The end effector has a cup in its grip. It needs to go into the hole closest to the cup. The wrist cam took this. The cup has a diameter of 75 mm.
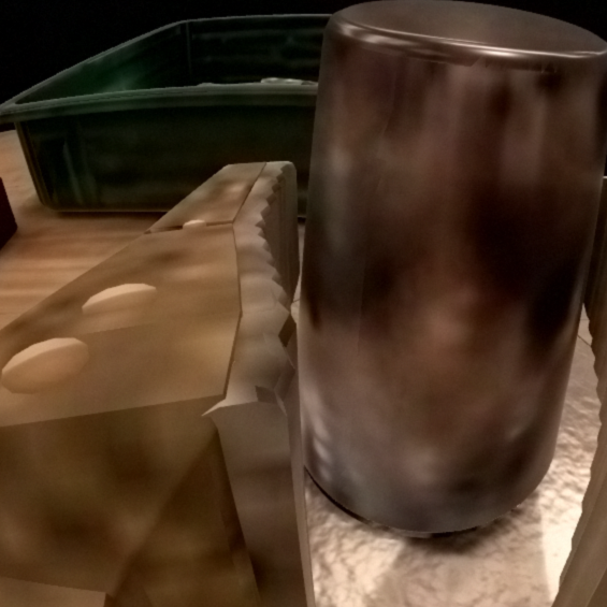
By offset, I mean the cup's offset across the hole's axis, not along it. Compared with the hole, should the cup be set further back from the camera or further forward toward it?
Further back
